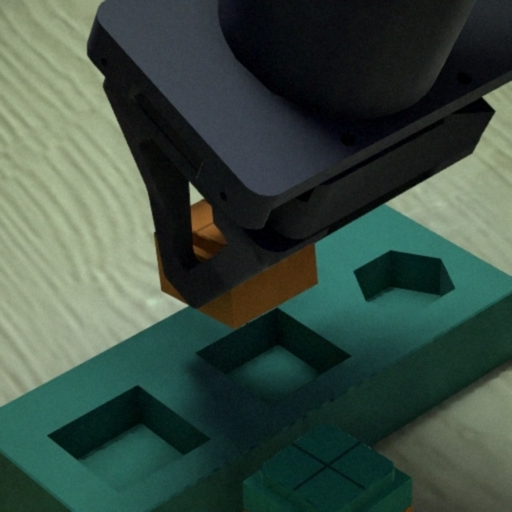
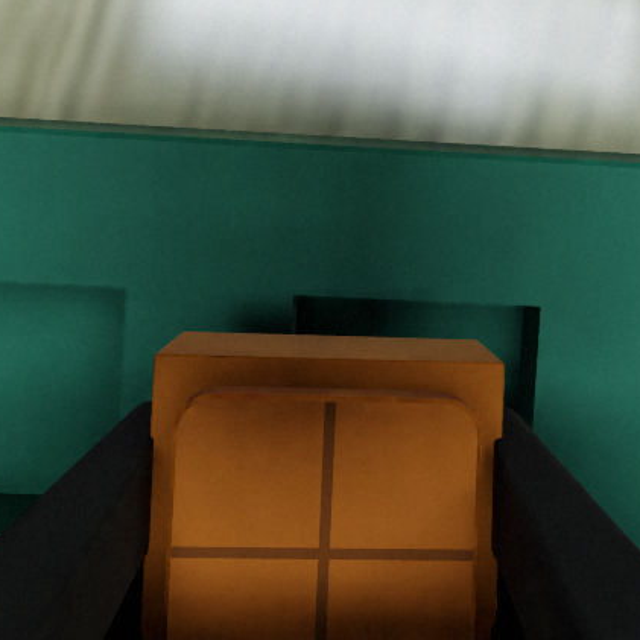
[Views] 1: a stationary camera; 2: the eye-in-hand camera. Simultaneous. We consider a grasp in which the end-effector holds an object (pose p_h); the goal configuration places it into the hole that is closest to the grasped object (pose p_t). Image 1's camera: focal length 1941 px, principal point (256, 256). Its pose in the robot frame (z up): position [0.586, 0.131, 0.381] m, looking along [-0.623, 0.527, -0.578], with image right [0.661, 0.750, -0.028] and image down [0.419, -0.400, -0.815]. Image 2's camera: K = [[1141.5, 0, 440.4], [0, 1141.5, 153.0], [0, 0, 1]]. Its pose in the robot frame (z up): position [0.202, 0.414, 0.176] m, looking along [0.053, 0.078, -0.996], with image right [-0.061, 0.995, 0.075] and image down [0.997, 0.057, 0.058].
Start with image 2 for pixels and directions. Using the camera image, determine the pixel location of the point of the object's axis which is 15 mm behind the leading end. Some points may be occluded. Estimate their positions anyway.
(324, 524)

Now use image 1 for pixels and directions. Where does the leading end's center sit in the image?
(239, 287)

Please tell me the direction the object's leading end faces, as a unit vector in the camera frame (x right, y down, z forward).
[0.09, 0.86, 0.50]

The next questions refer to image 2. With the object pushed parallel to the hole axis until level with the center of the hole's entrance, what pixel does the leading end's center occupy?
(331, 409)

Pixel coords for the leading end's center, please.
(325, 486)

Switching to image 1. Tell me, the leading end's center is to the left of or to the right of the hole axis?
Left

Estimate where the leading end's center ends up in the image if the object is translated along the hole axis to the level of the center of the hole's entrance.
(242, 367)

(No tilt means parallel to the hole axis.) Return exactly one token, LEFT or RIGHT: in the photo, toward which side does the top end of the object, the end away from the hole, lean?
LEFT

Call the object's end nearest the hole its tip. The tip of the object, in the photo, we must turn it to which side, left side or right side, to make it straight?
left

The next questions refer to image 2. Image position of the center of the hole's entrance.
(410, 423)

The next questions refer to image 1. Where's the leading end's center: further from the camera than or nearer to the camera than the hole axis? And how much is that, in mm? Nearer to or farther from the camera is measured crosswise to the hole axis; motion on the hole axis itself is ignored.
5.7 mm nearer

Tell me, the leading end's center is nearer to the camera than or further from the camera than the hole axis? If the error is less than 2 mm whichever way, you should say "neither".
Nearer

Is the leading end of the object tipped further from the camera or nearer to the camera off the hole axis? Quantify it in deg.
5.4 degrees nearer

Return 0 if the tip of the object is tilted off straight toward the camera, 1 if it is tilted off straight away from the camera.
0

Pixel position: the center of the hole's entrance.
(273, 354)

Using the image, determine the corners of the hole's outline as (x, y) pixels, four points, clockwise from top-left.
(194, 353), (277, 307), (352, 356), (269, 405)

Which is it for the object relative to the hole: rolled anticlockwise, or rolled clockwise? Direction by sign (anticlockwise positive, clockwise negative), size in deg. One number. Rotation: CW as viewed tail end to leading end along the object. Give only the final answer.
+0.8

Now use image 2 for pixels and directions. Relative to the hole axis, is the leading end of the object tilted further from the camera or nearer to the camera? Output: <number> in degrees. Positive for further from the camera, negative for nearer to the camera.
+6.2

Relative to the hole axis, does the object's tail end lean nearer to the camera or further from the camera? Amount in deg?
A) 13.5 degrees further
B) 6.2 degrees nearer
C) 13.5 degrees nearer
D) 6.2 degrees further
B
